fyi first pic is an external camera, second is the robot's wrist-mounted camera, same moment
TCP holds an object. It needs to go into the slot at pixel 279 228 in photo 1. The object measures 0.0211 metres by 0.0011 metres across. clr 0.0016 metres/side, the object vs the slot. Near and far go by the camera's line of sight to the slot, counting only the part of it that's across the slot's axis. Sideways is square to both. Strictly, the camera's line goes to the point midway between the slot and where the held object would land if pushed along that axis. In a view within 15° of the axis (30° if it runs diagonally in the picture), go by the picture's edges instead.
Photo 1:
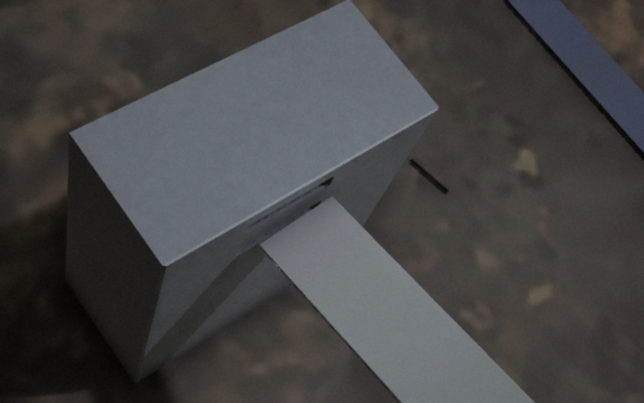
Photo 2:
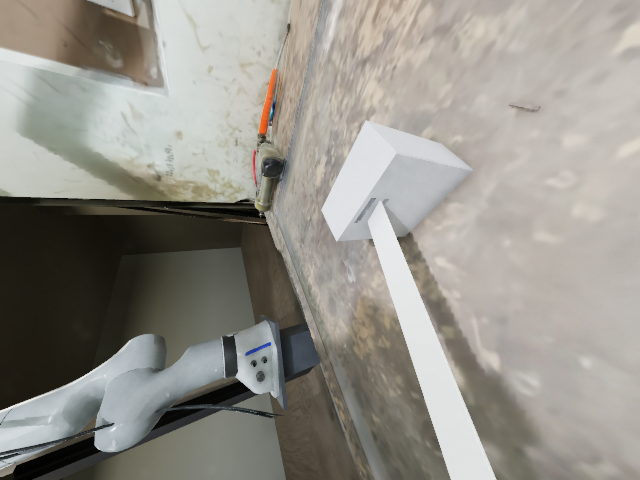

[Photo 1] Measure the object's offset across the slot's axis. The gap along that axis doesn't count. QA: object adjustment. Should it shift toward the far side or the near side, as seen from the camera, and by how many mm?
Far side, 4.9 mm
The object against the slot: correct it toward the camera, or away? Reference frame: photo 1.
away
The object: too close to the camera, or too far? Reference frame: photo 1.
Too close
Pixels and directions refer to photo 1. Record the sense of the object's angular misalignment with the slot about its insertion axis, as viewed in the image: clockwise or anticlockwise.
anticlockwise
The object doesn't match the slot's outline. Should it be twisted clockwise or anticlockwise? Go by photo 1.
clockwise
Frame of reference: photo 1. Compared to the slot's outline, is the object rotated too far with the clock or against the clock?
against
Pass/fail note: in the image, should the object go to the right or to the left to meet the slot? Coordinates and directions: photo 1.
To the left
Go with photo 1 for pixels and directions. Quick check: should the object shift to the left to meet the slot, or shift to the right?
It should shift to the left.
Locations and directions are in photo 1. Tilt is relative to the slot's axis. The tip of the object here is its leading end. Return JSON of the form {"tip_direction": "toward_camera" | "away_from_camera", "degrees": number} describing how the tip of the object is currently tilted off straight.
{"tip_direction": "away_from_camera", "degrees": 15}
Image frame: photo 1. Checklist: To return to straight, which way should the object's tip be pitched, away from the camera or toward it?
The tip should be pitched 15° toward the camera.
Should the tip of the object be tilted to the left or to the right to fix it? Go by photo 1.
The tip should be tilted to the right.
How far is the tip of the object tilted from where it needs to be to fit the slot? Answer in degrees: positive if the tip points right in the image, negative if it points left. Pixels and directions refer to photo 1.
-6°
